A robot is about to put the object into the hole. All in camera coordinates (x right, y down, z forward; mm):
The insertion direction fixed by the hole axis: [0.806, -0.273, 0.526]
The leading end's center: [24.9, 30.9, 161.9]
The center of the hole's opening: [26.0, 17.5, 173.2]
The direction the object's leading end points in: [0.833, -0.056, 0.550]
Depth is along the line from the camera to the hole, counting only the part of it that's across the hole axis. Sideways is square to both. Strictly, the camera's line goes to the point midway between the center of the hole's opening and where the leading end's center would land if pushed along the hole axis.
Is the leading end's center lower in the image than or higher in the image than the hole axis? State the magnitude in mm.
lower, 13.5 mm
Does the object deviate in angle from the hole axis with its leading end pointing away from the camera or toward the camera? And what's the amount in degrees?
away, 5°
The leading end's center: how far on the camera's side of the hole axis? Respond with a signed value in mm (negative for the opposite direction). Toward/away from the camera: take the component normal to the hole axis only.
3.9
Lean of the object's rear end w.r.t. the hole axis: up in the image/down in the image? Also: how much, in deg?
up, 11°
